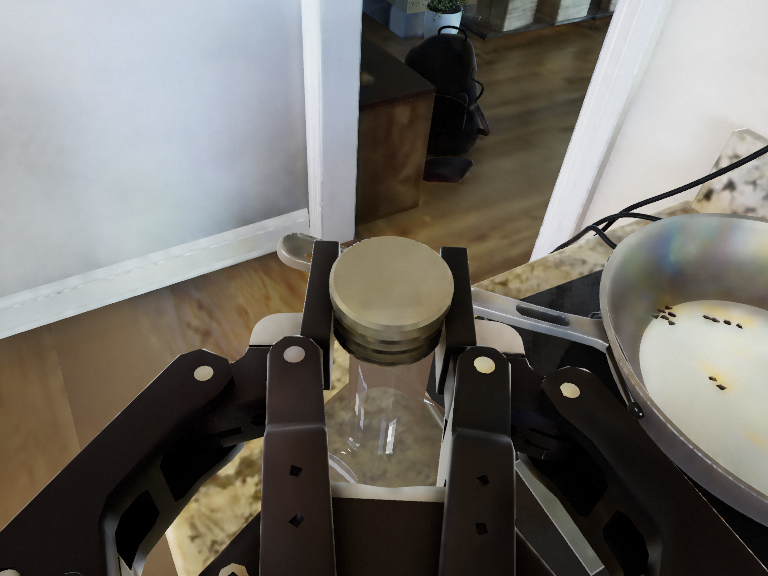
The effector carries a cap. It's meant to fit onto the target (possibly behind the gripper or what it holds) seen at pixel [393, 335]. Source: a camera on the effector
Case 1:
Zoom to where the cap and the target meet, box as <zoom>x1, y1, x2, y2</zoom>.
<zoom>270, 230, 500, 460</zoom>
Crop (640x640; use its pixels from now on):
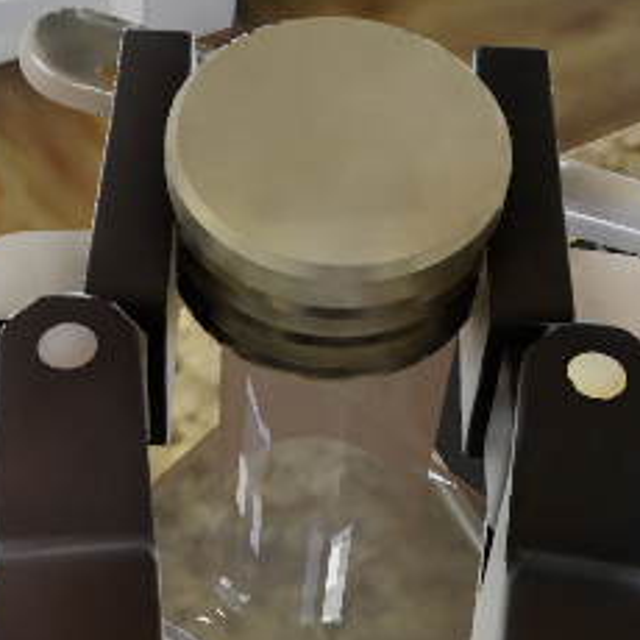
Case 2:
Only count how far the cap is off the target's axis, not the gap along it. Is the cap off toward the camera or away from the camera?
toward the camera
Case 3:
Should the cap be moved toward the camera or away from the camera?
away from the camera
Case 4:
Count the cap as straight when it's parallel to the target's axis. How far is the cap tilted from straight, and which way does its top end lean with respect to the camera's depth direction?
5 degrees, top end toward the camera
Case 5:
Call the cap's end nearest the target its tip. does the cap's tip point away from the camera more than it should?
yes
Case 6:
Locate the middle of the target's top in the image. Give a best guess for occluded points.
(342, 293)
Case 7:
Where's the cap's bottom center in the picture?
(328, 246)
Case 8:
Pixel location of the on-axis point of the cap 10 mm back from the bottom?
(335, 181)
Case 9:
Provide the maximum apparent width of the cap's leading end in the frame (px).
319
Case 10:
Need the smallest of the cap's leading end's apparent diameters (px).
256
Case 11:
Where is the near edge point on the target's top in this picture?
(332, 392)
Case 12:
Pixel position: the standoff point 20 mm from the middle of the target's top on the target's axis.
(359, 158)
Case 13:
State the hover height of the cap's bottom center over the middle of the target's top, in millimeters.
11.4
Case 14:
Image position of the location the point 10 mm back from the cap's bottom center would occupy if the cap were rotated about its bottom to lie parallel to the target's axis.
(335, 174)
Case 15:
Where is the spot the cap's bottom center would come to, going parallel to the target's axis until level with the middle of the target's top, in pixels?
(320, 320)
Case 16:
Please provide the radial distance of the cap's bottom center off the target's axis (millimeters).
4.3
